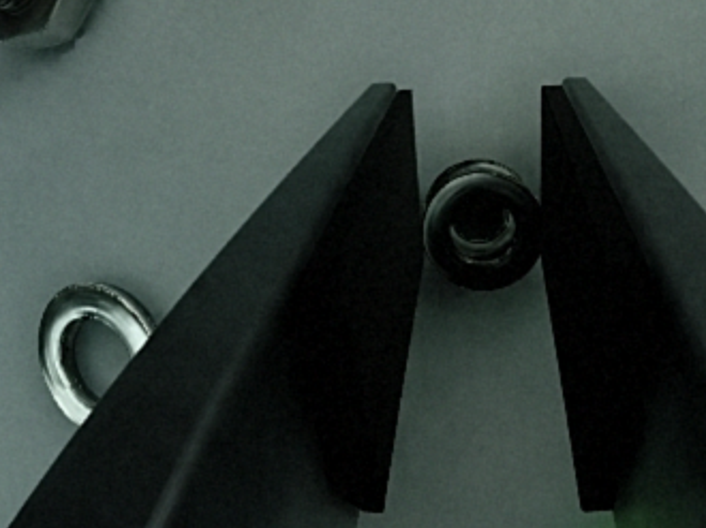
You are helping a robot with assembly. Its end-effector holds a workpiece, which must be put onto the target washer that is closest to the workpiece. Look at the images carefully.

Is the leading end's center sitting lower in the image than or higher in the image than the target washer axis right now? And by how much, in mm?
lower, 2 mm
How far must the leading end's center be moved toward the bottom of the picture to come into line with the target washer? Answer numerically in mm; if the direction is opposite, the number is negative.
-2
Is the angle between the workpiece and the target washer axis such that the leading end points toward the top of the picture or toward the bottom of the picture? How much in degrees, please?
Can't tell exactly from this view: somewhere between 39° up and 6° down. I'd look again from closer, or from another side.
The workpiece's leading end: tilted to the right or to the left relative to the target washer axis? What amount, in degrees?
Unclear from this view: probably between 17° left and 29° right. A closer look or another angle would help.
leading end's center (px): (483, 229)
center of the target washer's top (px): (479, 213)
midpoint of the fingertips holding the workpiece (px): (481, 174)
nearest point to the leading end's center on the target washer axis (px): (478, 215)
